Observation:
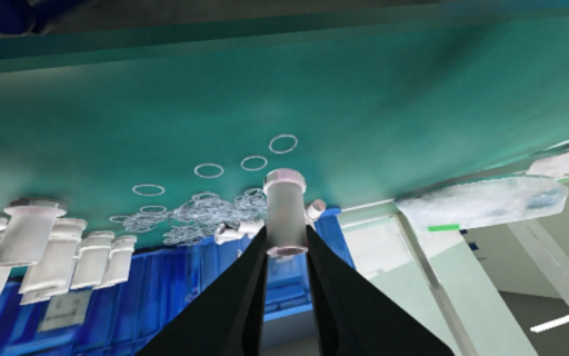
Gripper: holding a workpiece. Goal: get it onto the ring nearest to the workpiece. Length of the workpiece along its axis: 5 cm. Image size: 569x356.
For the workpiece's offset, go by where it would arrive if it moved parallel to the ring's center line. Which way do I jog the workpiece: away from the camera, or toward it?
away
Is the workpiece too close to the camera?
Yes.
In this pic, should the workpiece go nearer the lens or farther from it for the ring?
Farther
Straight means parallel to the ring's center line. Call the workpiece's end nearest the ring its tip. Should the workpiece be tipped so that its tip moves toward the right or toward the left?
Its tip should move toward the left.
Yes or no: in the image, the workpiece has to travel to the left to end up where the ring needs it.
No
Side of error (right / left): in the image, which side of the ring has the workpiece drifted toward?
Left
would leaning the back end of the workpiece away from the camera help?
yes
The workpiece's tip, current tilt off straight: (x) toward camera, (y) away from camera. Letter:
y
